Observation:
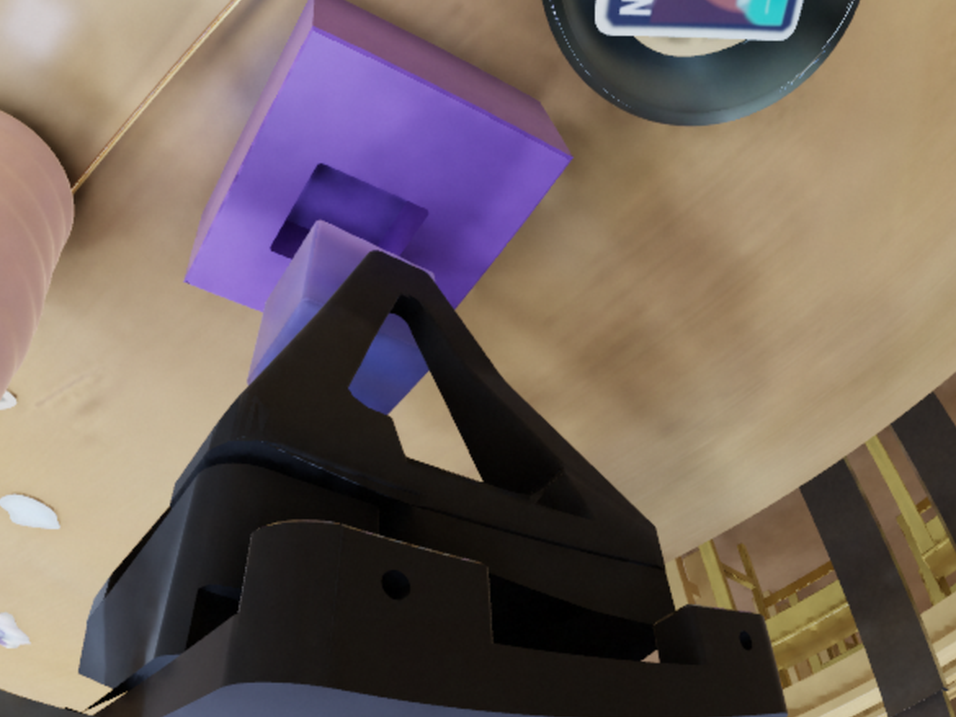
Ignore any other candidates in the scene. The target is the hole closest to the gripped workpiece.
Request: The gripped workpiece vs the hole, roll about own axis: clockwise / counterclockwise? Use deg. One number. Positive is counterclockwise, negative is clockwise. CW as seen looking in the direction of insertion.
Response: 0
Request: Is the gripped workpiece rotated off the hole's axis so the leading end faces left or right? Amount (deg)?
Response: 4° right
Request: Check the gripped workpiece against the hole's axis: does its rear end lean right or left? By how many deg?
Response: 4° left
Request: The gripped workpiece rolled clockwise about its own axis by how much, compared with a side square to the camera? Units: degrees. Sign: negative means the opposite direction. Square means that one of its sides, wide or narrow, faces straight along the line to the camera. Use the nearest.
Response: 24
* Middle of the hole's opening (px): (348, 231)
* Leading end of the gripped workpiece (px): (348, 287)
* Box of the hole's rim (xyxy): [268, 161, 430, 291]
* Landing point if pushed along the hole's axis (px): (346, 231)
